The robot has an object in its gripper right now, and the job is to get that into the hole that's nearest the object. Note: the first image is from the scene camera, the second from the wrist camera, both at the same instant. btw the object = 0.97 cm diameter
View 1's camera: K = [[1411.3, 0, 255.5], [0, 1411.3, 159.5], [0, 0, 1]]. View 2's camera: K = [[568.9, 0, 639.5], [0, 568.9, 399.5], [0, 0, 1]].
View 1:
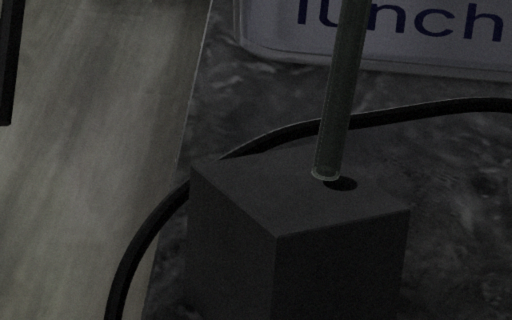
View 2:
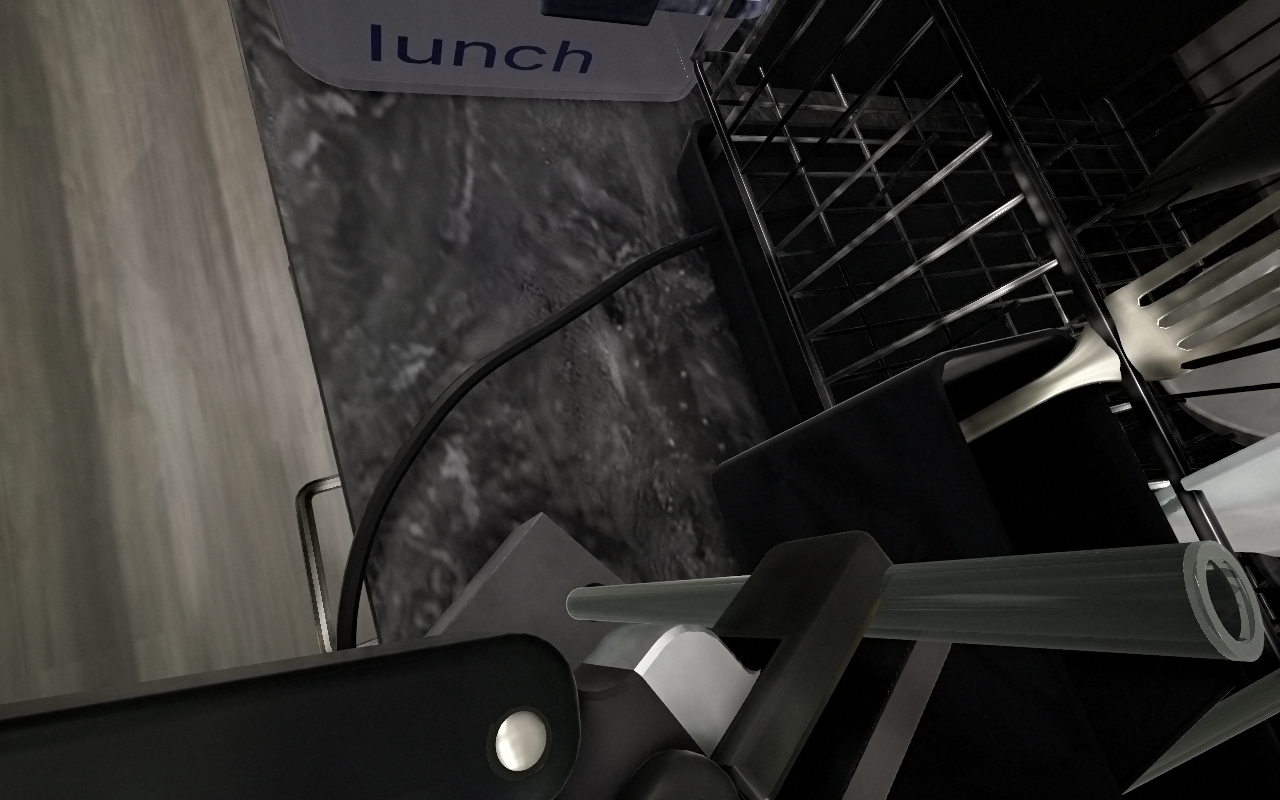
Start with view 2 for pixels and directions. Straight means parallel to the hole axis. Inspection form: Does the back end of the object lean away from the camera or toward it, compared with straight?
The back end leans 4.1° away from the camera.
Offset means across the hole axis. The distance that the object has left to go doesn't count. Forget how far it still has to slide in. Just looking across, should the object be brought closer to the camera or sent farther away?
farther away
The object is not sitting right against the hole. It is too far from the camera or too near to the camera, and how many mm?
Too near to the camera, by 6 mm.
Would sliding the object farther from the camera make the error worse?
No
